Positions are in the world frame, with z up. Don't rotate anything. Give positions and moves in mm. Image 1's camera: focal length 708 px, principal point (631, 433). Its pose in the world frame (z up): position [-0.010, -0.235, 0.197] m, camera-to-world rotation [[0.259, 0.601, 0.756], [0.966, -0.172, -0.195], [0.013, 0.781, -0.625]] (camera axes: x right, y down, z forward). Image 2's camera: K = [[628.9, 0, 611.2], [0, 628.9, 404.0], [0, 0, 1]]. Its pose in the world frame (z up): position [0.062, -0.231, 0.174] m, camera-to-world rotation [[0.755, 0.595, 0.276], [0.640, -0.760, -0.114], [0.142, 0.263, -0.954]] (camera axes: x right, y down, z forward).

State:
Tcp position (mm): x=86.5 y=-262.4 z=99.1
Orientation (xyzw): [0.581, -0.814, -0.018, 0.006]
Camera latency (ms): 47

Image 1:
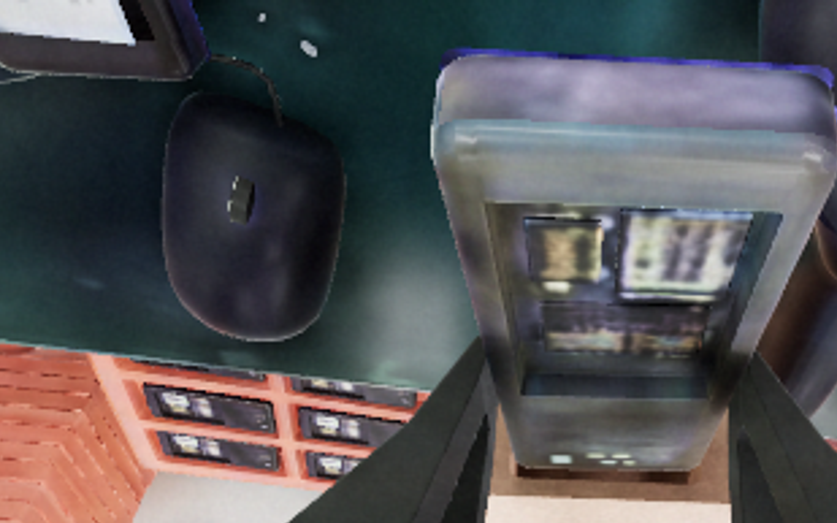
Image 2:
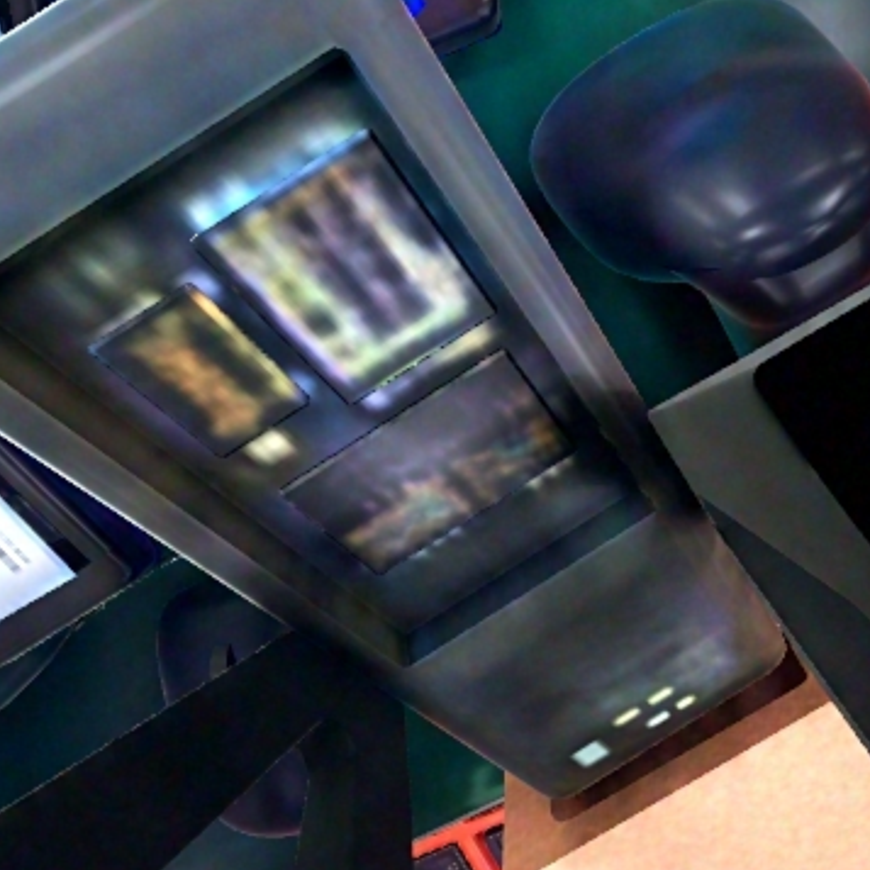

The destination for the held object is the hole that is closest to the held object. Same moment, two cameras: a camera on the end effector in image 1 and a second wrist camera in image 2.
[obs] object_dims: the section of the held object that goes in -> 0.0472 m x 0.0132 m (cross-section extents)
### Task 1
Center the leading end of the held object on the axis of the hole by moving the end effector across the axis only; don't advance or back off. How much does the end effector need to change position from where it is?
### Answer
x=0.0 y=0.0 z=-0.1
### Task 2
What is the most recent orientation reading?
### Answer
[0.581, -0.814, -0.018, 0.006]
